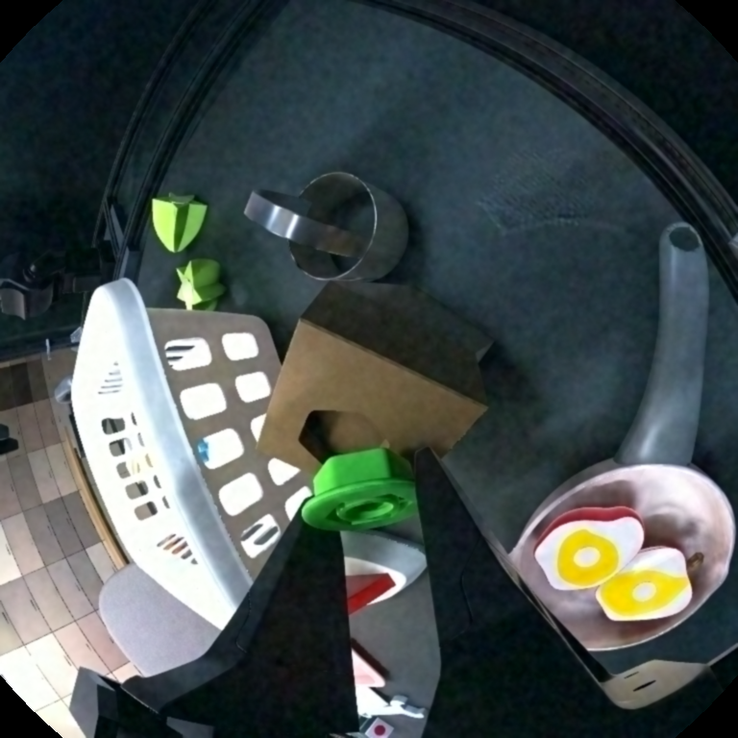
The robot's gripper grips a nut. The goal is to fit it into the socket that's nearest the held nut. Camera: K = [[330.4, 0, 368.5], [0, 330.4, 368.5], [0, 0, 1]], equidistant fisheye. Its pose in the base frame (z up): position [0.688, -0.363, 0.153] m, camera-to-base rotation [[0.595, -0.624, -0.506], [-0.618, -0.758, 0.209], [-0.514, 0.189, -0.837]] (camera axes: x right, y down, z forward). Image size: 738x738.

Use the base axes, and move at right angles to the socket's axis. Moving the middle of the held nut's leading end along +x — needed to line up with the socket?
No

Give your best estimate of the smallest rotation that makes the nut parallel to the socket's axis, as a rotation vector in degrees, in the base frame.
[-23, 0, 0]

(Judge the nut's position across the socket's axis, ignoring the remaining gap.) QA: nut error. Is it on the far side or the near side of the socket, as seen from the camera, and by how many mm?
Near side, 1.8 mm

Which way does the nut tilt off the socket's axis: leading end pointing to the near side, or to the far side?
Near side

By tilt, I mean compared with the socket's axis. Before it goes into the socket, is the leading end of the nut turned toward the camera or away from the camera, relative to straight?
toward

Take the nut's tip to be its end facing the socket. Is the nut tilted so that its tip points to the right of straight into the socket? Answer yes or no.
no

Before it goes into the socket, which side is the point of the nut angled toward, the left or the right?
It's angled toward the left.

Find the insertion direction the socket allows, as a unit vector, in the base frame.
[0.00, 0.49, -0.87]

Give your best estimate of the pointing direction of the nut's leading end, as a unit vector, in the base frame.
[0.01, 0.79, -0.61]

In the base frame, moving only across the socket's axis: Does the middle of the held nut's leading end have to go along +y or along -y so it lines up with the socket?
+y

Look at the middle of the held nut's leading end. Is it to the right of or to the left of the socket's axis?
Right

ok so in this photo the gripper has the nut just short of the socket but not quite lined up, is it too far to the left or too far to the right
too far to the right

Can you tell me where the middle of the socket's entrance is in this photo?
x=342, y=443

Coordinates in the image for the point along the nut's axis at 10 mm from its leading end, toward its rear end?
x=367, y=504

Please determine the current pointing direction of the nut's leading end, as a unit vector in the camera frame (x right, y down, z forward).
[-0.17, -0.72, 0.67]

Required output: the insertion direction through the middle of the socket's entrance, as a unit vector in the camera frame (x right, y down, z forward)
[0.14, -0.54, 0.83]

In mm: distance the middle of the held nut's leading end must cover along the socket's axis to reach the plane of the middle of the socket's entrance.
10.3 mm

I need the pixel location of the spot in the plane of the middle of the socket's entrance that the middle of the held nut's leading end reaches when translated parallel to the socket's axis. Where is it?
x=366, y=444
